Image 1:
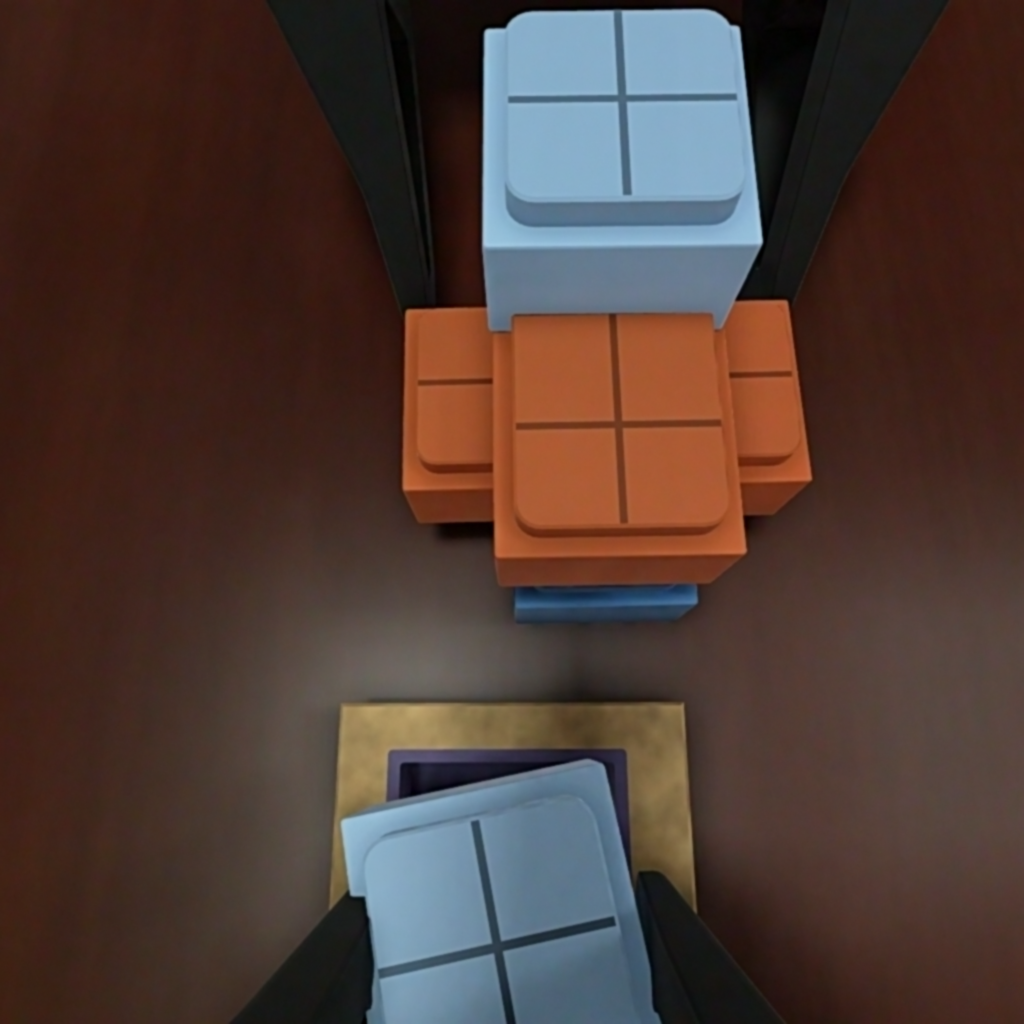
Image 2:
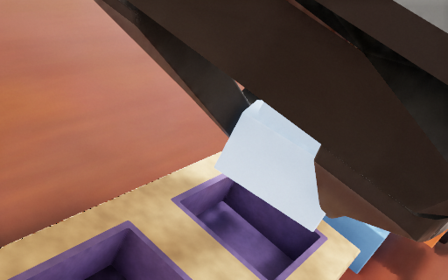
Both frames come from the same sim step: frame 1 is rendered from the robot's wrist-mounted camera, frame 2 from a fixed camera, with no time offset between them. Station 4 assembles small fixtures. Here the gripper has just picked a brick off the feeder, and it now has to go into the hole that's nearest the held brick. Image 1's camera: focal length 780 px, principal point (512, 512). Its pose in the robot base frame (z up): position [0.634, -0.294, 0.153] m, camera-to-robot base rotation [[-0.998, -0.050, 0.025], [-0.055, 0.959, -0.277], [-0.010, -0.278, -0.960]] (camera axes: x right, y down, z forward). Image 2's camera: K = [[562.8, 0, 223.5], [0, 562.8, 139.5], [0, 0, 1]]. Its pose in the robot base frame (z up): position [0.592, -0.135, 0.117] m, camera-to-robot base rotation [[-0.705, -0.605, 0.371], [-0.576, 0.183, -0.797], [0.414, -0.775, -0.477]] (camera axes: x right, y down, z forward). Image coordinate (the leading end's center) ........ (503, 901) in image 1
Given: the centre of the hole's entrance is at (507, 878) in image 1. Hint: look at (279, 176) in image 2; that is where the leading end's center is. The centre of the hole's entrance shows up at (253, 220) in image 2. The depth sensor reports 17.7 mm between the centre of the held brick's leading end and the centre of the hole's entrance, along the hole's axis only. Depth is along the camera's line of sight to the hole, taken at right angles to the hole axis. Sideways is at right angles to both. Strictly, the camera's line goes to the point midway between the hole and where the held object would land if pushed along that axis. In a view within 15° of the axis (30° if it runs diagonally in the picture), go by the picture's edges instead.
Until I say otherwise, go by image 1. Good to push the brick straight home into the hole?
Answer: No. Turn the brick 11.5 degrees clockwise, as seen from its back end. Then push it straight in.
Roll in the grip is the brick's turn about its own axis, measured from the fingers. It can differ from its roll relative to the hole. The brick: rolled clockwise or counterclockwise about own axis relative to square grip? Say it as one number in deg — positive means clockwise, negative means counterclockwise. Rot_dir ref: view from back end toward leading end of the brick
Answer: -11.7
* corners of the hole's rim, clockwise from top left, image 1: (400, 762), (614, 761), (623, 1003), (391, 1003)
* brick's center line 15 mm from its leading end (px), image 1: (500, 927)
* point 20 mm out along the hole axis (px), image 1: (504, 904)
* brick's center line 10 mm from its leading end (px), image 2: (295, 150)
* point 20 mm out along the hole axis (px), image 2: (283, 171)
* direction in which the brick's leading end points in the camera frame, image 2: [-0.41, 0.78, 0.47]
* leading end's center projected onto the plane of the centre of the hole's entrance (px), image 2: (252, 219)
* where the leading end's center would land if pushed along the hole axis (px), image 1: (505, 879)
